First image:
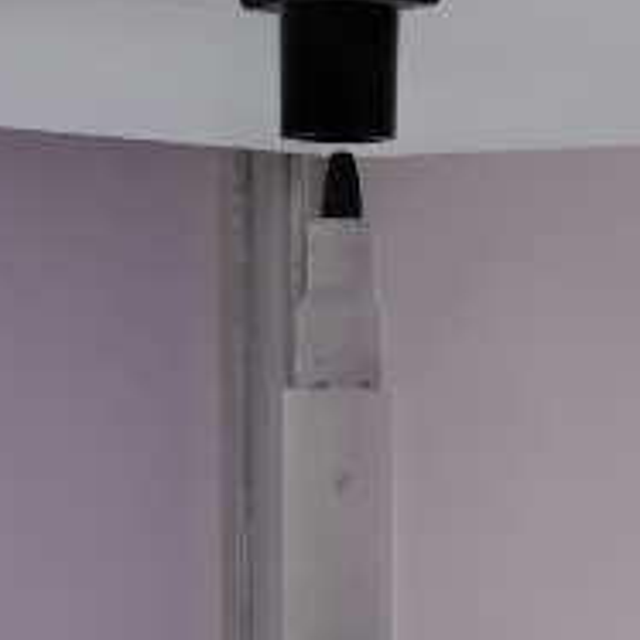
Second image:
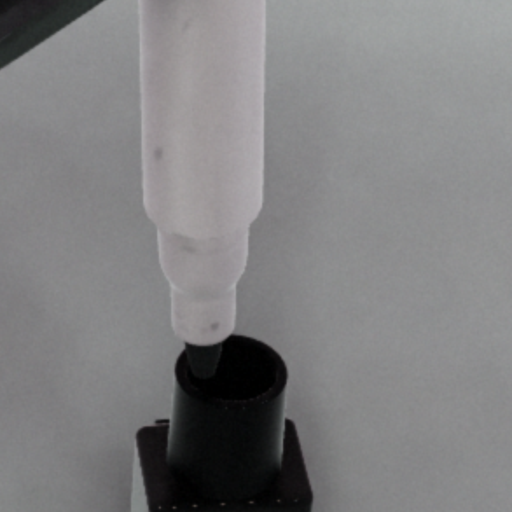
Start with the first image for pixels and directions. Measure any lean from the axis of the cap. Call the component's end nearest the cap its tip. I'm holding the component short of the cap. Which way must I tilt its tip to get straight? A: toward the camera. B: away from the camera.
A
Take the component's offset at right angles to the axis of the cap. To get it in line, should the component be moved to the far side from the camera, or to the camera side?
To the far side from the camera, 2.9 mm.
